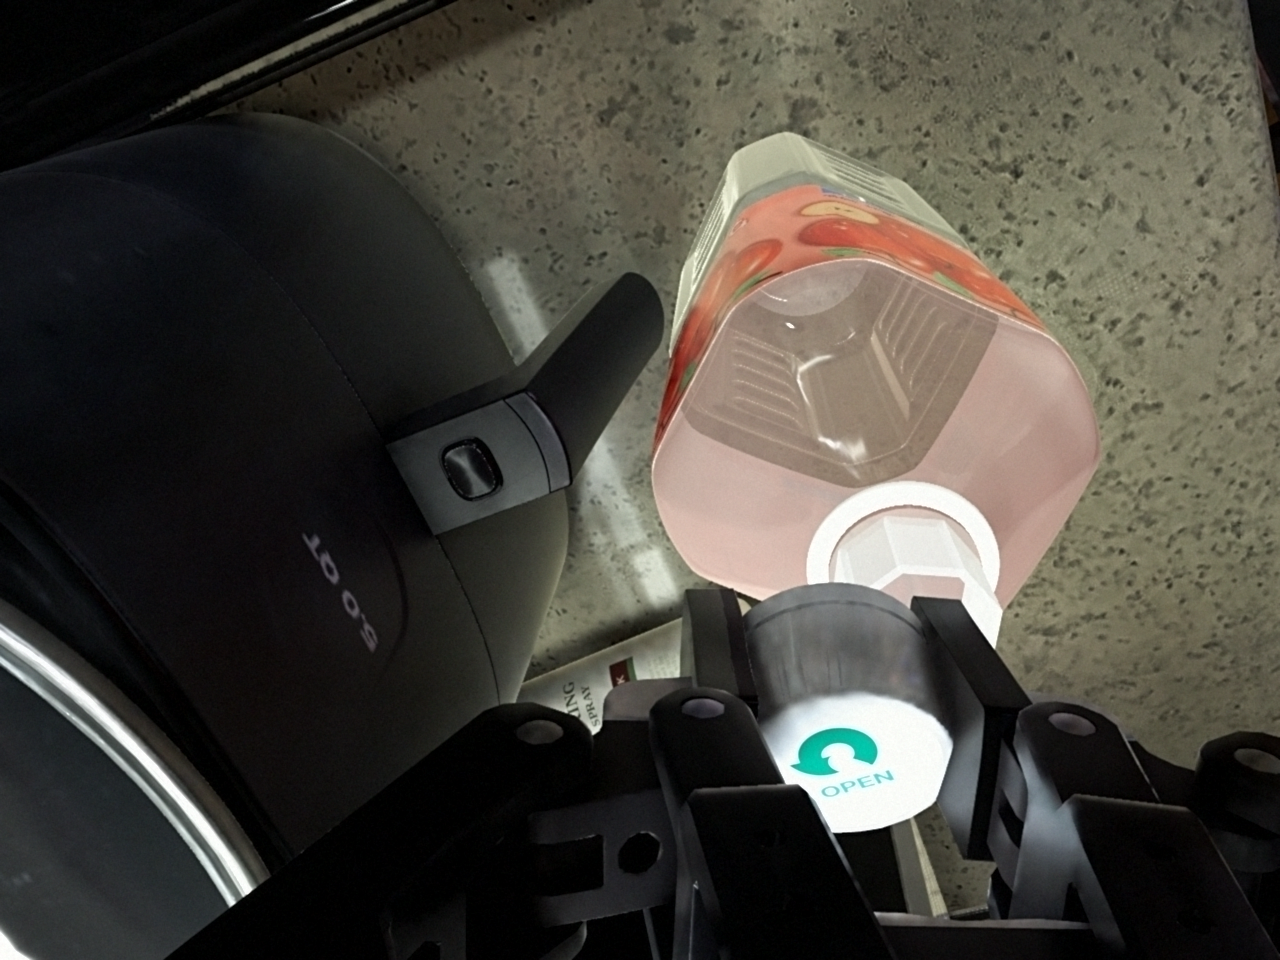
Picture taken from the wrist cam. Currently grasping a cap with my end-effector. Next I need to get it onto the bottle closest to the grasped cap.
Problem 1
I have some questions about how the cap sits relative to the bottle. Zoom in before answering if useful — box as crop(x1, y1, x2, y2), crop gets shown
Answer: crop(590, 380, 1110, 900)
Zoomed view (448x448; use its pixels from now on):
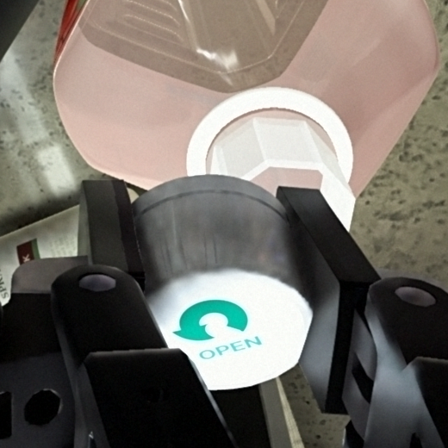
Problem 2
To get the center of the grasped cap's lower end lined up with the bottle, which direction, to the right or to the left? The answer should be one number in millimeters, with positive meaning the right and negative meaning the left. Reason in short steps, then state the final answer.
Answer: Leading end at (202, 240), bottle at (285, 218)
Gap along the axis ≈ 6.6 mm
Pushed straight on, it lands at (198, 220)
Its miss has a component of 84.5 px to the left
Scale that way ≈ 5.55 px/mm
Offset = 84.5 / 5.55 = 15.2 mm
Final answer: +15.2
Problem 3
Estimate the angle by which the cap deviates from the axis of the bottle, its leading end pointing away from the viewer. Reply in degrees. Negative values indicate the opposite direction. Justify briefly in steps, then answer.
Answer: If it were straight, the cap would be seen about 34° from end-on
It's seen about 46° from end-on
Its tail end leans 46 - 34 = 12° away from the viewer, so its leading end points toward the viewer
Final answer: -12
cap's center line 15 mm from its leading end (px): (212, 306)
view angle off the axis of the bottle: 33 degrees
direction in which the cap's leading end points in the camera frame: [0.03, -0.59, 0.81]
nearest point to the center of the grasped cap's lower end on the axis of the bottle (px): (291, 238)
